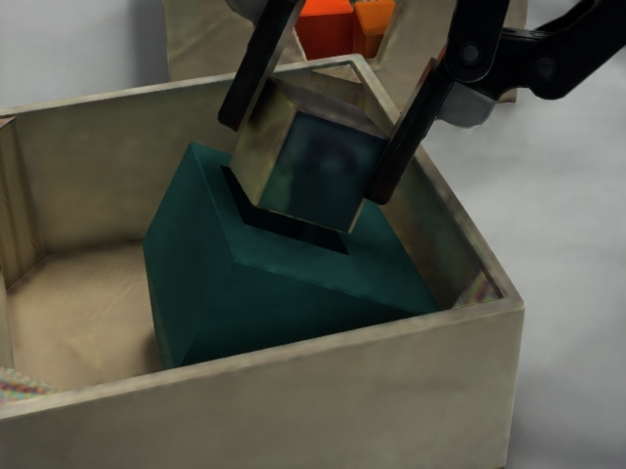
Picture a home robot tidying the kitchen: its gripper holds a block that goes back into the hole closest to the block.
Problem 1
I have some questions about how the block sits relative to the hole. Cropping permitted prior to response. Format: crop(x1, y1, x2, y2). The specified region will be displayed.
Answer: crop(150, 70, 400, 320)
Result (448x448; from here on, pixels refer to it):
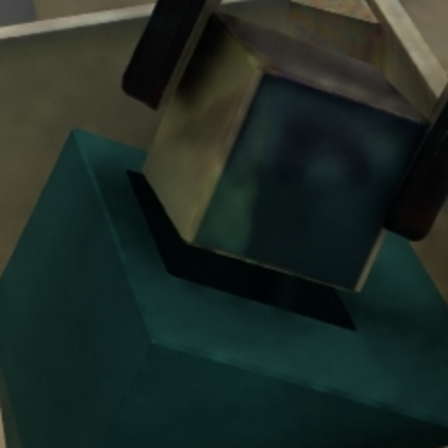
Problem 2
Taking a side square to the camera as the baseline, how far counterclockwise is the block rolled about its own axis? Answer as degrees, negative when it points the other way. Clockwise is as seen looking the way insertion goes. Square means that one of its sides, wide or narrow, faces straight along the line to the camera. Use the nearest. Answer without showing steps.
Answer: +23
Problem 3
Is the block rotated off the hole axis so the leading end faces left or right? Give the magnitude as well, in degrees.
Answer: 5° right
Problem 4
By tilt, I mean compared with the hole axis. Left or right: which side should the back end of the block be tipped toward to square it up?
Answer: Right
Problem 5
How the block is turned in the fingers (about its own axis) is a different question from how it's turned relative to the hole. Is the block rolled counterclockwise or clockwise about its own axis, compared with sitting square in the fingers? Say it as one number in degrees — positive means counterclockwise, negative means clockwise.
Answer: +25
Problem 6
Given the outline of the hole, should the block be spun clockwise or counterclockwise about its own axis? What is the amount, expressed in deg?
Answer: 2° counterclockwise
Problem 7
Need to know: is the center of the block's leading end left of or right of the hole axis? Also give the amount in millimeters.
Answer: 0.1 mm left
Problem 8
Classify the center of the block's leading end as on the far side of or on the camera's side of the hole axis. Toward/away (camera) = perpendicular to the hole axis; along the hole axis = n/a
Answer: Camera's side
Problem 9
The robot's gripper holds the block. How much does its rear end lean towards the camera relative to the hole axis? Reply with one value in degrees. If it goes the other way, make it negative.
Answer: -6
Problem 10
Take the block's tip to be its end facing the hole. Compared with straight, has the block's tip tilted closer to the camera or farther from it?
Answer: Closer to the camera.
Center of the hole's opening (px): (239, 248)
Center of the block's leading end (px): (247, 232)
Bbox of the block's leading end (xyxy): [138, 171, 360, 296]
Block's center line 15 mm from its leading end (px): (285, 142)
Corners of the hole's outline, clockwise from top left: (124, 168), (301, 226), (358, 332), (168, 274)
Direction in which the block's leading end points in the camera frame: [-0.39, 0.88, 0.29]
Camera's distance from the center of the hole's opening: 30.5 cm
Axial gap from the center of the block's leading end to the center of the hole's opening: 4.2 mm
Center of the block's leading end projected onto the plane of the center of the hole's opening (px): (235, 255)
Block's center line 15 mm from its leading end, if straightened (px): (291, 148)
